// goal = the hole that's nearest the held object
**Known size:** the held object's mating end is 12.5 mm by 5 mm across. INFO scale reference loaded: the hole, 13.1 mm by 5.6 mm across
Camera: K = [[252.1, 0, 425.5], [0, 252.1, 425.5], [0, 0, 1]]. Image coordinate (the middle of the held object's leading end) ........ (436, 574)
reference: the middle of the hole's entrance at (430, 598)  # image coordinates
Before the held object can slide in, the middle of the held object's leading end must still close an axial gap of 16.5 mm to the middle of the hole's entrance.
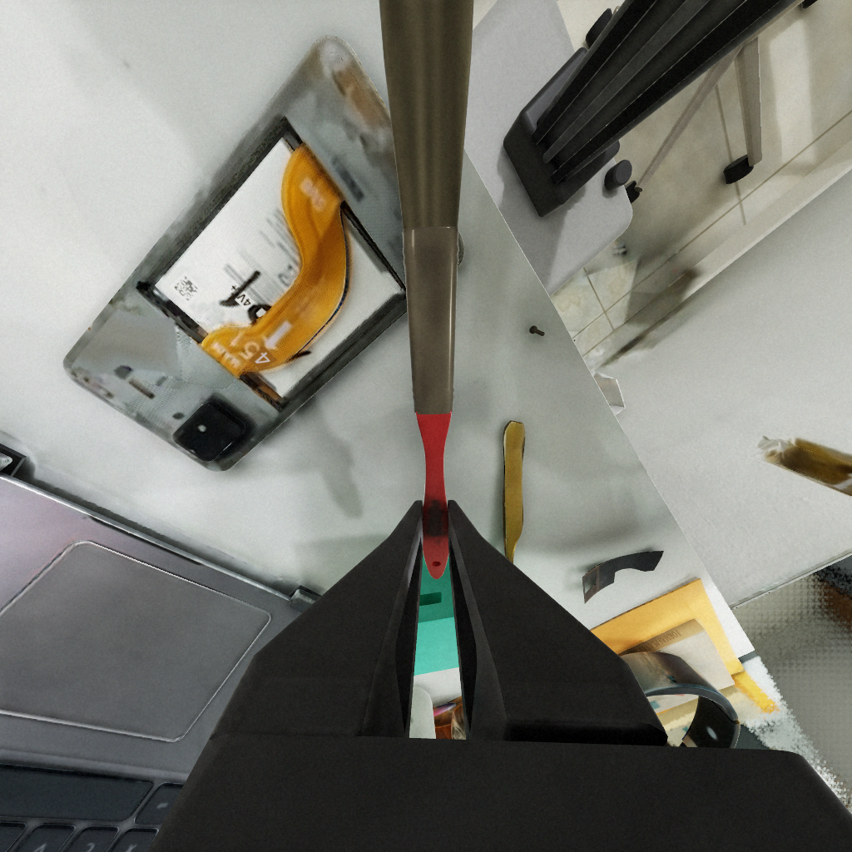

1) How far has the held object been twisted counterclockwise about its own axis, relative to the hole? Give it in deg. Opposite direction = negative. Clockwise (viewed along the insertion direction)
-8
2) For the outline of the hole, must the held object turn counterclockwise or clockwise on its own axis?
Counterclockwise
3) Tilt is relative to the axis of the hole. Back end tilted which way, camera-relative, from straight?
Toward the camera.
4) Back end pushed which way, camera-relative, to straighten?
Away from the camera.
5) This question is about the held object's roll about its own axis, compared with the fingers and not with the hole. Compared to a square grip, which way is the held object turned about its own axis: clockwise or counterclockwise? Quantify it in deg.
Counterclockwise, 2 deg
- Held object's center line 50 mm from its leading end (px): (435, 508)
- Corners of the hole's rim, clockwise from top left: (417, 595), (441, 591), (443, 602), (418, 606)
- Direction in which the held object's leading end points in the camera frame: [0.03, 0.85, 0.52]
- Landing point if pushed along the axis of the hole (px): (436, 595)
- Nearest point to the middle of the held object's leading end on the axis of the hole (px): (429, 578)
